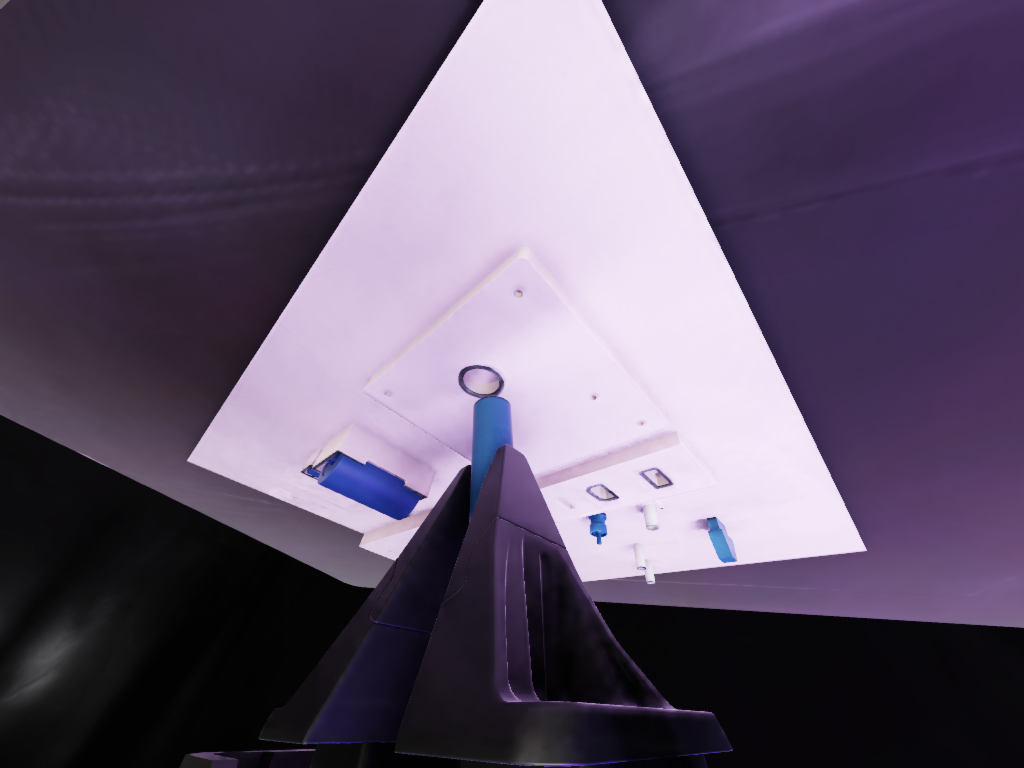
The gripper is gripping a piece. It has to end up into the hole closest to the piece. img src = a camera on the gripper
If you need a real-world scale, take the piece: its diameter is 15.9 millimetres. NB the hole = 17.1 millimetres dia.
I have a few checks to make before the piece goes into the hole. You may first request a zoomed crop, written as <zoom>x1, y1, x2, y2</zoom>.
<zoom>400, 320, 560, 480</zoom>
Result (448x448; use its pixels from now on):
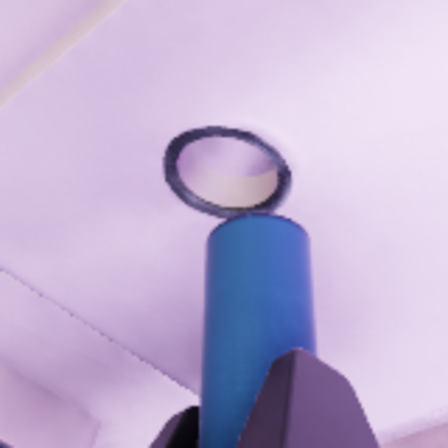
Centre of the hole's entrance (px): (227, 175)
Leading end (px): (258, 244)
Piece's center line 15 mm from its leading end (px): (259, 328)
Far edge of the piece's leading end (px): (249, 275)
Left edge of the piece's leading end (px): (205, 239)
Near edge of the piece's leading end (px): (267, 210)
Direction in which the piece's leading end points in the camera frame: [-0.05, -0.74, 0.67]
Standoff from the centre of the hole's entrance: 17.0 mm
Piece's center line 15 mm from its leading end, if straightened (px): (241, 325)
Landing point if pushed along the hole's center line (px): (275, 166)
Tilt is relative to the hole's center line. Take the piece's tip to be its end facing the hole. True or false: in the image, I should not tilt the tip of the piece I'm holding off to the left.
True
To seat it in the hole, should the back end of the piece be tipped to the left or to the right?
left
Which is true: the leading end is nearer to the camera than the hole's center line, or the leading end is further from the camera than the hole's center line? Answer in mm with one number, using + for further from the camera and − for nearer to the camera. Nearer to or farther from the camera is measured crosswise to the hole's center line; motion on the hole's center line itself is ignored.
-4.6
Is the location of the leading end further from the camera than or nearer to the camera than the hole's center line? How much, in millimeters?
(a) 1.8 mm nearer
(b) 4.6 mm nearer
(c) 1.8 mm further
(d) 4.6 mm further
b
